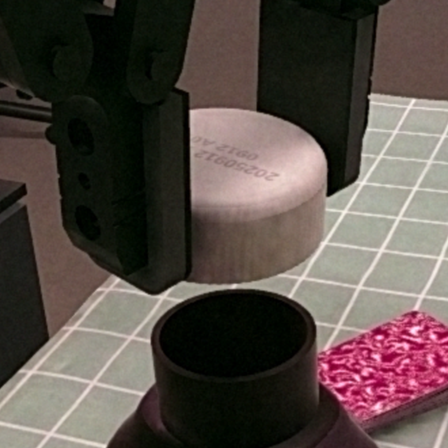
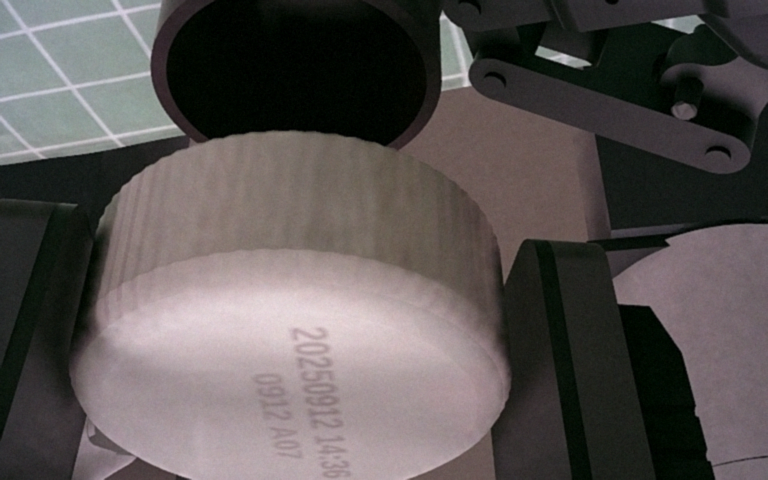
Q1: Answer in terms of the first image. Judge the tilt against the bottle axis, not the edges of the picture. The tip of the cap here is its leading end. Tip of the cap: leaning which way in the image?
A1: Left
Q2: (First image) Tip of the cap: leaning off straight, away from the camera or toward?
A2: Away
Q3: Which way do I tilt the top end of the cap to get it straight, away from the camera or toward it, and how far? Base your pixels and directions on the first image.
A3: Away from the camera, 4 degrees
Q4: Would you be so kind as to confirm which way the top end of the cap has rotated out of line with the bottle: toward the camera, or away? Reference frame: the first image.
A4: Toward
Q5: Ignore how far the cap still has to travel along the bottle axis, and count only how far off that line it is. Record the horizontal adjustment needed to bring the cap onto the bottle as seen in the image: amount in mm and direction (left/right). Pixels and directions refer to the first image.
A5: 1 mm right
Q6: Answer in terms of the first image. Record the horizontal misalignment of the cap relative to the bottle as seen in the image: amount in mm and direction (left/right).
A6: 1 mm left
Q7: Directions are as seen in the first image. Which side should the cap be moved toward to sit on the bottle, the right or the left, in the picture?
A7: right
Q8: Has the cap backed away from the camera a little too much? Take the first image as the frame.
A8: No
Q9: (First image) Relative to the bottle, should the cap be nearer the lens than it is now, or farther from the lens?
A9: Farther
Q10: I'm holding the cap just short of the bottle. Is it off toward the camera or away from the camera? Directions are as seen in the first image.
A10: It's off toward the camera.
